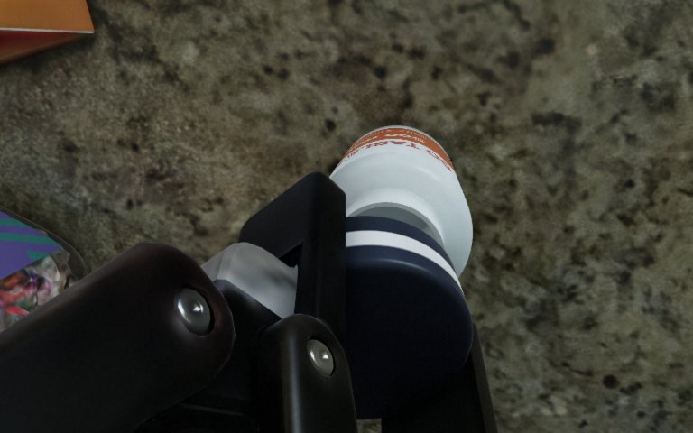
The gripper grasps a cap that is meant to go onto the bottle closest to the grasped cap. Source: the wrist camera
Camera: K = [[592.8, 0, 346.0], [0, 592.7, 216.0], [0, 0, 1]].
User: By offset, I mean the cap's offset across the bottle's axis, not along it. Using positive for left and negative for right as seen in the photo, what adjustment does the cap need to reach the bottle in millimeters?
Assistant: -4.8 mm
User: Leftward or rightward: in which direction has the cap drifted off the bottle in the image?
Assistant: Leftward
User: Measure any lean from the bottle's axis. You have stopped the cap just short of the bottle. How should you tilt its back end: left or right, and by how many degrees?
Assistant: Left, 12°
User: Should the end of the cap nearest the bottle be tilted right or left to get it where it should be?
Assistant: right
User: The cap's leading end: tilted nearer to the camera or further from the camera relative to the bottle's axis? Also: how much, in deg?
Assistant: 16 degrees nearer
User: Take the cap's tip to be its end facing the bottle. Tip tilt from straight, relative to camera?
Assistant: 16° toward the camera.
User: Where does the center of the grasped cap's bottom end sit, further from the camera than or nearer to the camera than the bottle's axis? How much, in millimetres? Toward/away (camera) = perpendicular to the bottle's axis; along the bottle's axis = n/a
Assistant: 5.2 mm nearer
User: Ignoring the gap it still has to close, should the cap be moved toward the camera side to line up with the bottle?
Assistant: No
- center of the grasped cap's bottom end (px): (358, 298)
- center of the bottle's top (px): (386, 259)
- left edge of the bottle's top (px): (328, 249)
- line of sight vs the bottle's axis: 19 degrees
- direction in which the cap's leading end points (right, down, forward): [-0.07, -0.53, 0.84]
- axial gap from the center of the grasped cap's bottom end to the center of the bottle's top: 41.9 mm
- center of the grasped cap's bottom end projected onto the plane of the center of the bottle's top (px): (371, 237)
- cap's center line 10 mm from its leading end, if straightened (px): (353, 319)
